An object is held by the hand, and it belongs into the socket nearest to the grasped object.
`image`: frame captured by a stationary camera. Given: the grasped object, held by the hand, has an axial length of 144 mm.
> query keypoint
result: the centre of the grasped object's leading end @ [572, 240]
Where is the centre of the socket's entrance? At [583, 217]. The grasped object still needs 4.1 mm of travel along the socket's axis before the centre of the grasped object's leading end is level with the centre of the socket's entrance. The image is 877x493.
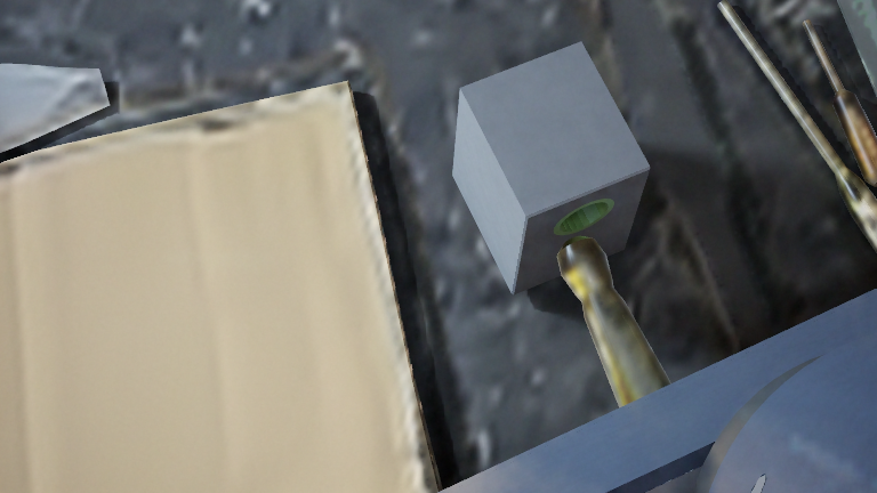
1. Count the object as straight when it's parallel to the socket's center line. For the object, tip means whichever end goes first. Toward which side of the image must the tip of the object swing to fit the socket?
Left
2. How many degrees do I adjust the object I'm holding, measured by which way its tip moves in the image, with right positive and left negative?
-3°
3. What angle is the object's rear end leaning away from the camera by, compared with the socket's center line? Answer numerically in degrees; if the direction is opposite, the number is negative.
+3
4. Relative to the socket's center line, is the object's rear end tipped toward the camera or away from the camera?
Away
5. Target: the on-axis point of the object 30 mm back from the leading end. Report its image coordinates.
[626, 359]
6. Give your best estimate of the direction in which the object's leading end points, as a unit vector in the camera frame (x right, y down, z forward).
[-0.37, -0.88, 0.31]
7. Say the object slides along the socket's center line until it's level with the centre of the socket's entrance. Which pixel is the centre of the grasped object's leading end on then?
[564, 225]
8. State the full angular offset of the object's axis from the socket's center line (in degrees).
4 degrees
